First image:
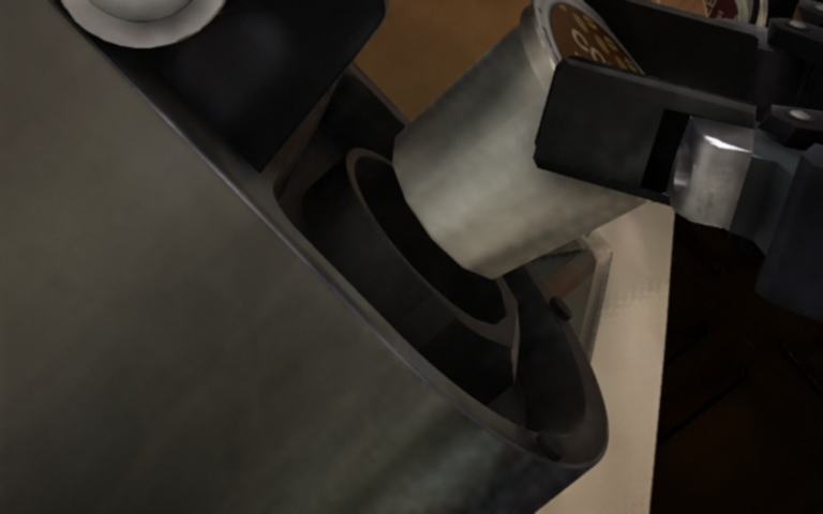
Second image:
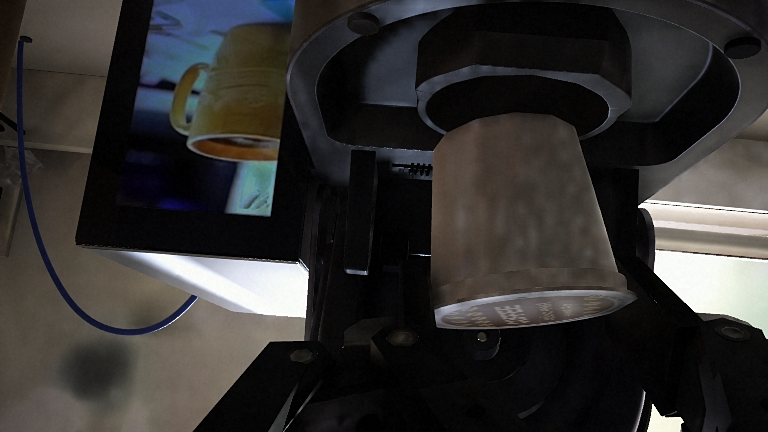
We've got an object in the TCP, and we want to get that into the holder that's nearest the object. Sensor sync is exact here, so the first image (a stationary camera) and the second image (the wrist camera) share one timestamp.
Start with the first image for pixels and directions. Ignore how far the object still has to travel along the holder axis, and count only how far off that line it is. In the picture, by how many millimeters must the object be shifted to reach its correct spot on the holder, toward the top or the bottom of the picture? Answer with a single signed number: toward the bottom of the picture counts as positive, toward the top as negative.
+2.8 mm
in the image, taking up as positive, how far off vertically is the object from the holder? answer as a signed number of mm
+2.8 mm
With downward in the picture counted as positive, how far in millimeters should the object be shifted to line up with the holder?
+2.8 mm
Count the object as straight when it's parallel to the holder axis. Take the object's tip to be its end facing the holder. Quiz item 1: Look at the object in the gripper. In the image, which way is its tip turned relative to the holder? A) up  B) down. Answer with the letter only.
A
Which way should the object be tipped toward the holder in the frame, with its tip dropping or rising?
dropping
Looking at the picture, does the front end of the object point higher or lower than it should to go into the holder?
higher
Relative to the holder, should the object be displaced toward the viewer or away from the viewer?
Toward the viewer
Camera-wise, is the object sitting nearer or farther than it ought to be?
farther
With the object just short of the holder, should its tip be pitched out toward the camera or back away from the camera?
Out toward the camera
